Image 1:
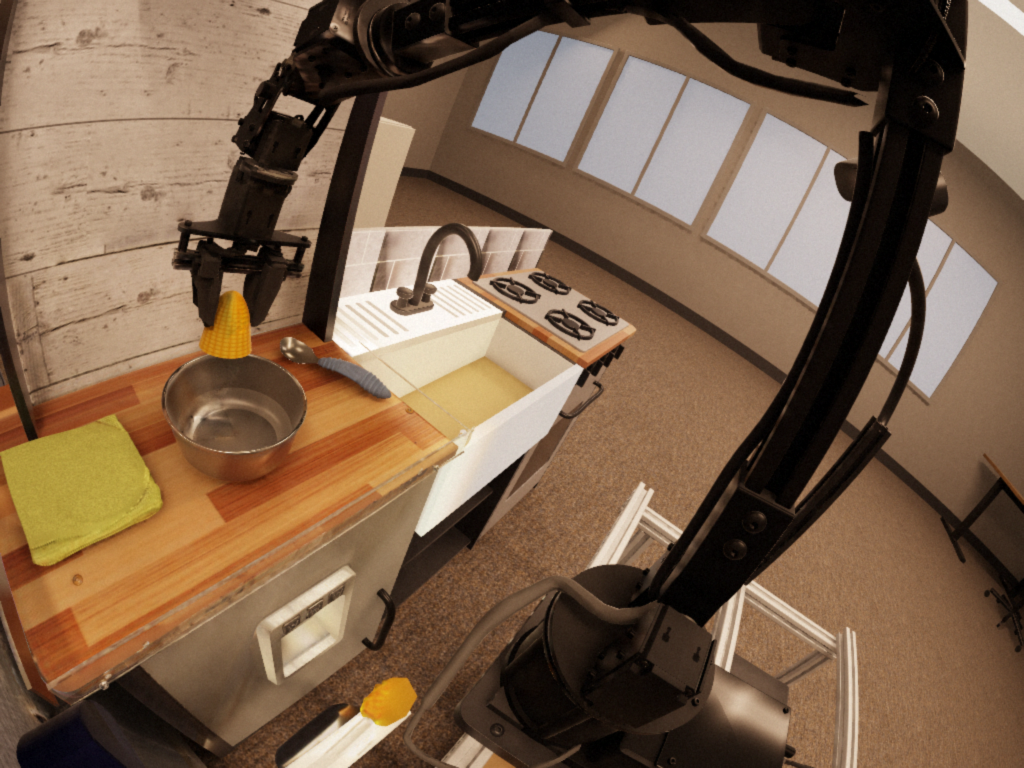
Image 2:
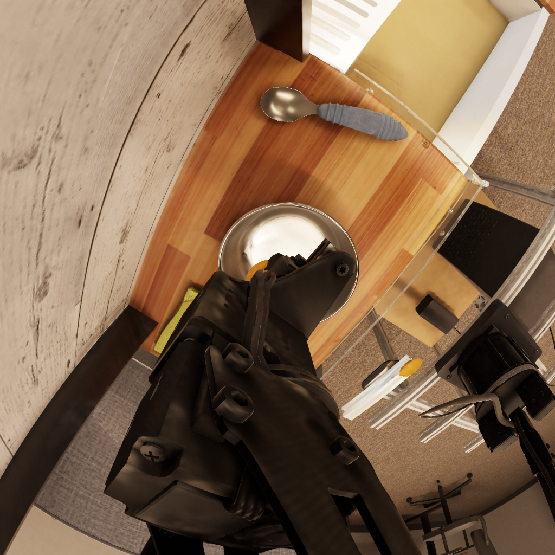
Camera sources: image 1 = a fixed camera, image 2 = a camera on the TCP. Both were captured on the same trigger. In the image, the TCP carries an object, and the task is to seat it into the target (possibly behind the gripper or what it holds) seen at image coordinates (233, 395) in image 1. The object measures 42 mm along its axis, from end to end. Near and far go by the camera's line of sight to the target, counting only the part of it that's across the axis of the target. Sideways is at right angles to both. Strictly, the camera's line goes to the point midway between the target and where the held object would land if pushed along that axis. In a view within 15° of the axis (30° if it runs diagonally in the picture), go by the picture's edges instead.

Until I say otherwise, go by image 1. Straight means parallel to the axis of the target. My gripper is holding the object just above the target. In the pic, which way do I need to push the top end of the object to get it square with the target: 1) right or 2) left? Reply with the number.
2
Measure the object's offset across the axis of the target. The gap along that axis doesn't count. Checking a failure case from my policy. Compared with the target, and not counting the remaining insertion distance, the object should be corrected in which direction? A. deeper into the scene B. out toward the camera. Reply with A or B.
B
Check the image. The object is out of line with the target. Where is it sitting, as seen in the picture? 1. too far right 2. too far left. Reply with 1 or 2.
2
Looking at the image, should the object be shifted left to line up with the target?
No
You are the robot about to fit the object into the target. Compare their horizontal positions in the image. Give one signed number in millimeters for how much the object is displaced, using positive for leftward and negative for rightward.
+7 mm
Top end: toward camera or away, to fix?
toward
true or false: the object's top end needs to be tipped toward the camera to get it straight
true
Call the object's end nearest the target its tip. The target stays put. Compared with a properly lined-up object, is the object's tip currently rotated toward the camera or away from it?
The tip is rotated 11° toward the camera.
